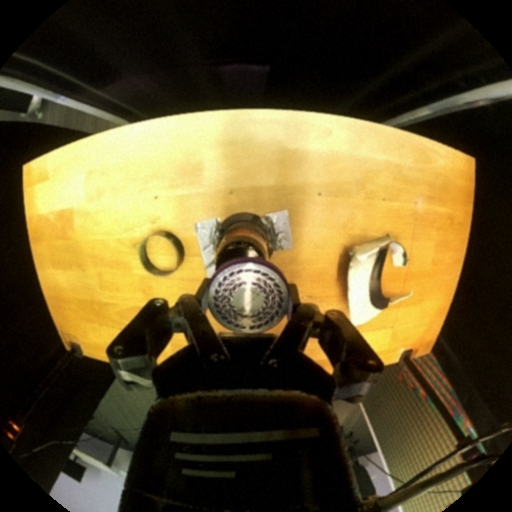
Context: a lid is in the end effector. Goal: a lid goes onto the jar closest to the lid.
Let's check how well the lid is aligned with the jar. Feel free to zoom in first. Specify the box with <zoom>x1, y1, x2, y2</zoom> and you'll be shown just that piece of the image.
<zoom>160, 200, 320, 360</zoom>
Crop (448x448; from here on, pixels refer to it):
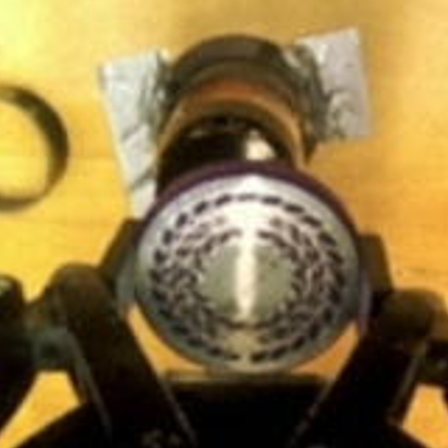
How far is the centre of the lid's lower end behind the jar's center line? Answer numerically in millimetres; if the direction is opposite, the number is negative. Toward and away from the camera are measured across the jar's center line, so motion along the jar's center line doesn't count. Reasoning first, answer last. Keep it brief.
Leading end at [247, 268], jar at [224, 197]
Gap along the axis ≈ 84.6 mm
Pushed straight on, it lands at [252, 170]
Its miss has a component of 30.3 px toward the viewer
Scale that way ≈ 2.23 px/mm
Offset = 30.3 / 2.23 = 13.6 mm
Answer: -13.6
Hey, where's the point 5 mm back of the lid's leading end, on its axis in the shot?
[247, 276]
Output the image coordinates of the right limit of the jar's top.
[294, 205]
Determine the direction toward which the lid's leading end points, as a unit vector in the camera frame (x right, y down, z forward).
[-0.01, -0.28, 0.96]
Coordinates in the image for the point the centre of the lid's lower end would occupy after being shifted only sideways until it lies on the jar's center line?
[207, 304]
